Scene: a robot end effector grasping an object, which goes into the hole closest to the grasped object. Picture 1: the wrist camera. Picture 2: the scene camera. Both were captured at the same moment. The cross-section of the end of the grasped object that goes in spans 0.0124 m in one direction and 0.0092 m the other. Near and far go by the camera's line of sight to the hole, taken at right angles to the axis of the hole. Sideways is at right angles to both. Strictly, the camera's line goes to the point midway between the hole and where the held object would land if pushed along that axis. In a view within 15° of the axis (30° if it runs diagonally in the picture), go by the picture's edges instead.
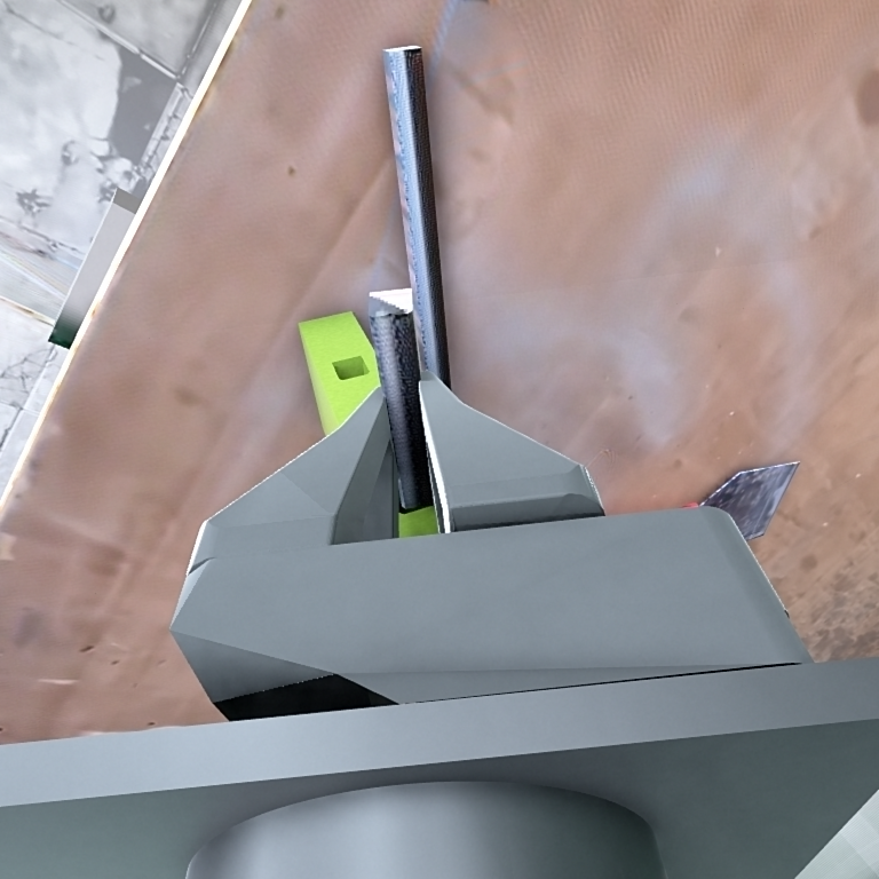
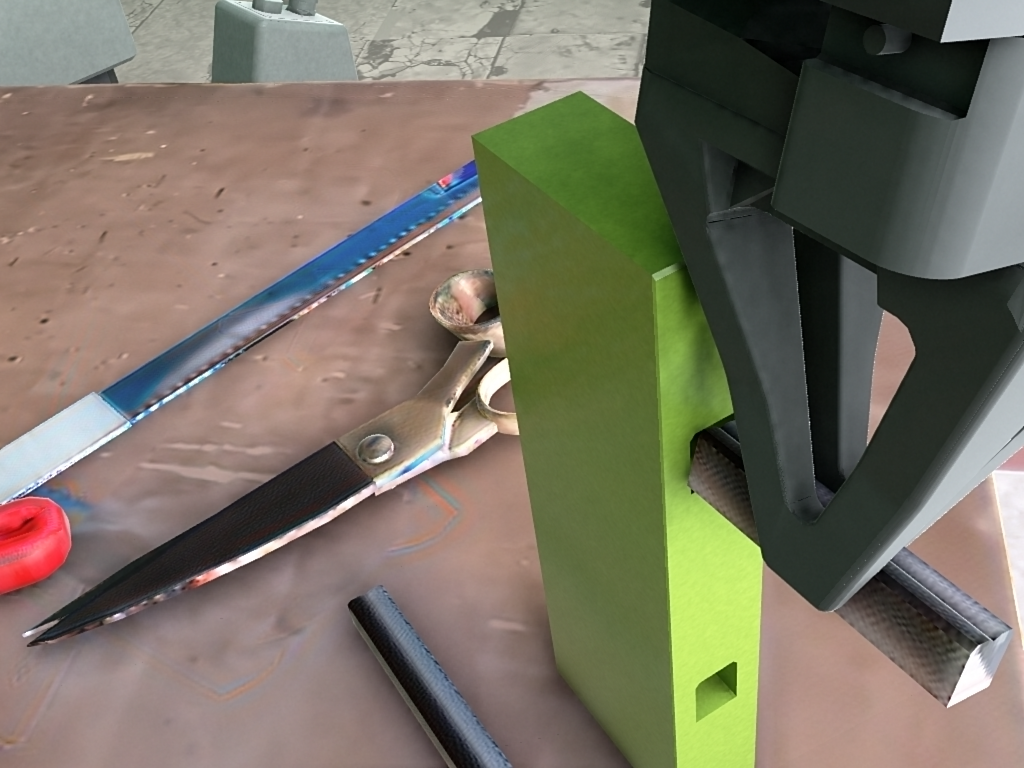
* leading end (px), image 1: (418, 492)
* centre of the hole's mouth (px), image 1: (411, 492)
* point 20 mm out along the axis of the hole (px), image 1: (403, 434)
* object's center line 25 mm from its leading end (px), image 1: (407, 418)
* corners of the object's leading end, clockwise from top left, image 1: (401, 479), (434, 476), (436, 505), (401, 509)
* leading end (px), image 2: (713, 451)
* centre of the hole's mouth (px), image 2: (716, 451)
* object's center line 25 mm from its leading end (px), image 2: (816, 537)
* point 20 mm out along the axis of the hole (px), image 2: (794, 521)
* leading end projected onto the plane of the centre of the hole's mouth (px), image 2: (709, 448)
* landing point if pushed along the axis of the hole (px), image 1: (419, 495)
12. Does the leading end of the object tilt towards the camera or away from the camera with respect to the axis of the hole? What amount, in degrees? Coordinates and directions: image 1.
1.5 degrees away
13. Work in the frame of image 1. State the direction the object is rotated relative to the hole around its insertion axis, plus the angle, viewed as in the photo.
clockwise, 16.5°
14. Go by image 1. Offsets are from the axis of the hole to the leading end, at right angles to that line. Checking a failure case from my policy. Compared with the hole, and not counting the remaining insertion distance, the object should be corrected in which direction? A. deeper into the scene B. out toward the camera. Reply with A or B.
A
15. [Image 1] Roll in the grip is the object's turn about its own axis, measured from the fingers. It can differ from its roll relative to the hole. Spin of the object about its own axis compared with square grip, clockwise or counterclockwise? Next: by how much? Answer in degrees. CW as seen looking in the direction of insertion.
0.5 degrees clockwise
